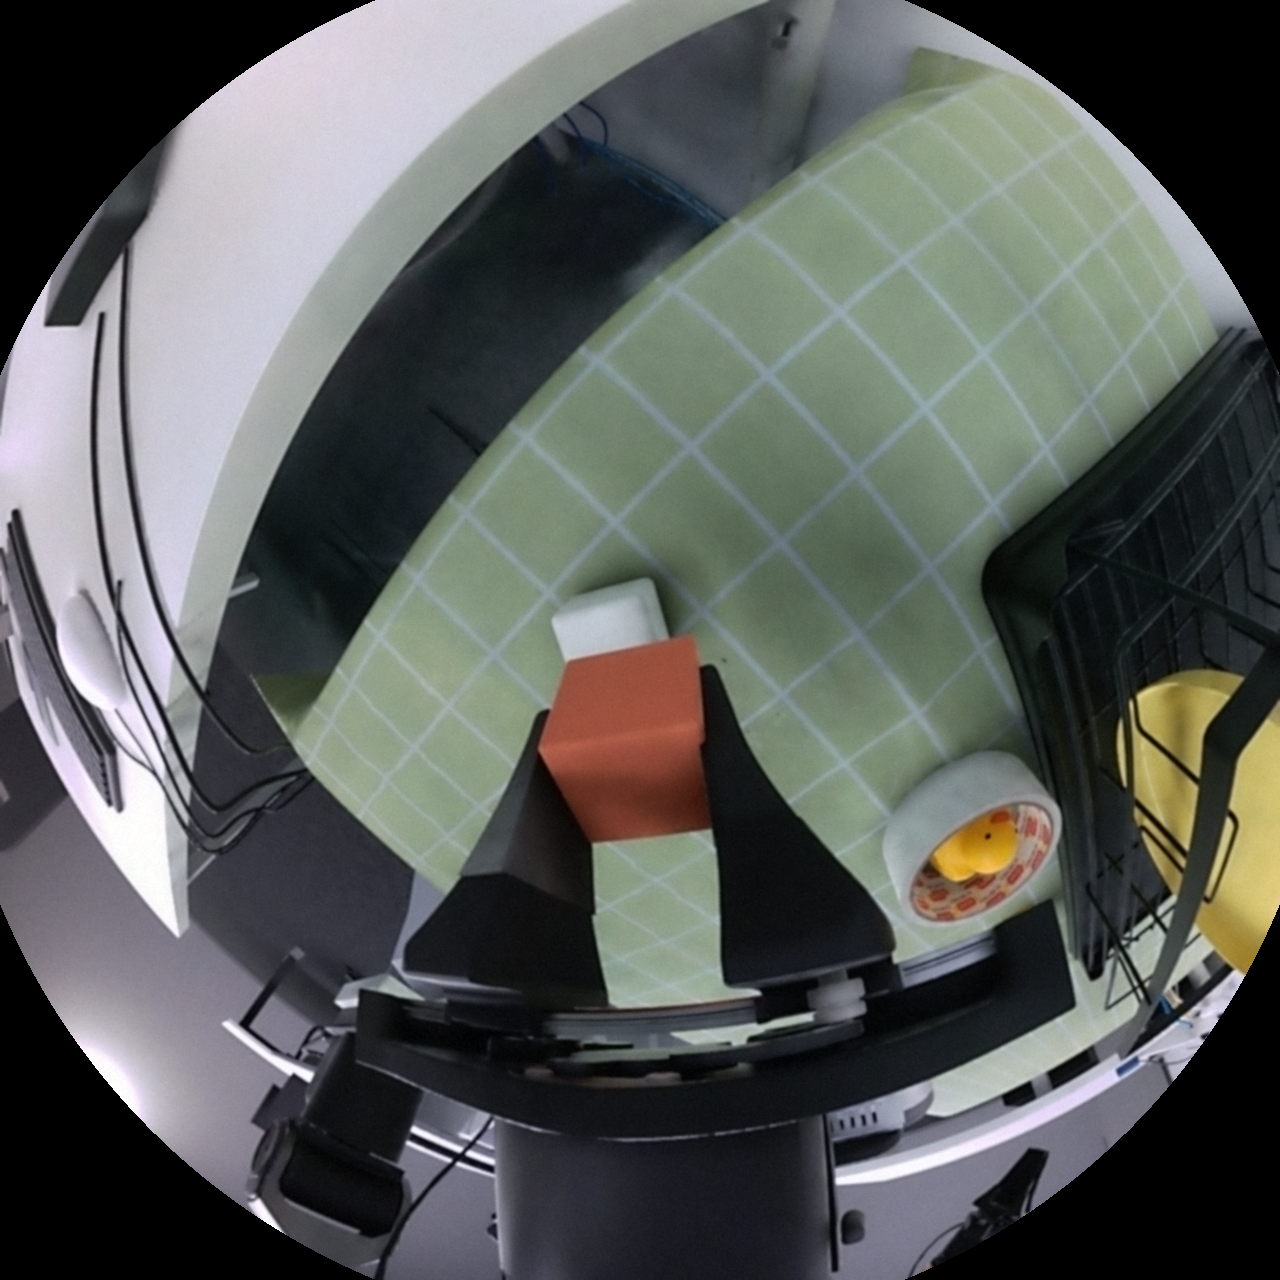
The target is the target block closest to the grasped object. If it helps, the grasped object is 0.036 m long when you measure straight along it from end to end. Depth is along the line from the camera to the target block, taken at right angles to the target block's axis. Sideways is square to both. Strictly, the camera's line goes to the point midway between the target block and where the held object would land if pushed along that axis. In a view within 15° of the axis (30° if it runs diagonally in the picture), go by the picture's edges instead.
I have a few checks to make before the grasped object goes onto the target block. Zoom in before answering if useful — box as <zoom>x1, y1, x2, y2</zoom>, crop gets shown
<zoom>460, 440, 850, 830</zoom>
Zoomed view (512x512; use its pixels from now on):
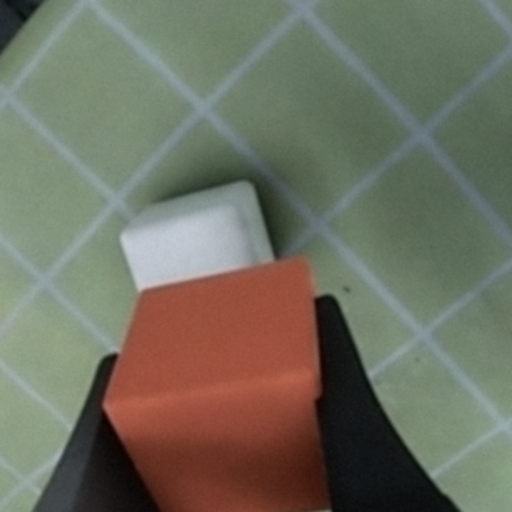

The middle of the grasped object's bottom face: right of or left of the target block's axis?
Right

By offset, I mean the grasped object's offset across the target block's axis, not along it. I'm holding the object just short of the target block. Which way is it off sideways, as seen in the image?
Right.

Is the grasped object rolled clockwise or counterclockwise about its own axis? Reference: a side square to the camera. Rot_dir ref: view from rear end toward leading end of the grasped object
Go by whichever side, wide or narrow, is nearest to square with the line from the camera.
Counterclockwise

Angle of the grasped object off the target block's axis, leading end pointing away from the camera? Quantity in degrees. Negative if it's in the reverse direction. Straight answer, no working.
-7

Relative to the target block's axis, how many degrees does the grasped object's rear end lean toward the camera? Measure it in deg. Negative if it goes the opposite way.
-7

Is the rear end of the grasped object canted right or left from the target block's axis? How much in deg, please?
Right, 8 degrees

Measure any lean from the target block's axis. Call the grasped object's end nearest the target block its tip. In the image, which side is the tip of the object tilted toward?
Left

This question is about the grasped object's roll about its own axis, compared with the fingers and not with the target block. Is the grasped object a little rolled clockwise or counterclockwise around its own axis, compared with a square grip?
Clockwise

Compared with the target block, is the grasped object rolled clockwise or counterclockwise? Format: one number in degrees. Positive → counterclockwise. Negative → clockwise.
-2

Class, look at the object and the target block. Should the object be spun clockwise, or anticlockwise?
anticlockwise
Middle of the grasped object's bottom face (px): (243, 339)
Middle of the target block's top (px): (193, 276)
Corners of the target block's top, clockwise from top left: (117, 234), (237, 204), (270, 317), (155, 340)
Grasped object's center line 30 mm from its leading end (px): (236, 440)
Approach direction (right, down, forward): [0.14, -0.34, 0.93]
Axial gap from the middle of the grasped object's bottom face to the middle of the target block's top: 28 mm
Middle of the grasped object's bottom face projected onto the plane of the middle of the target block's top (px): (257, 288)
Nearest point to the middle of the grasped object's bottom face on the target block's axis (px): (167, 323)
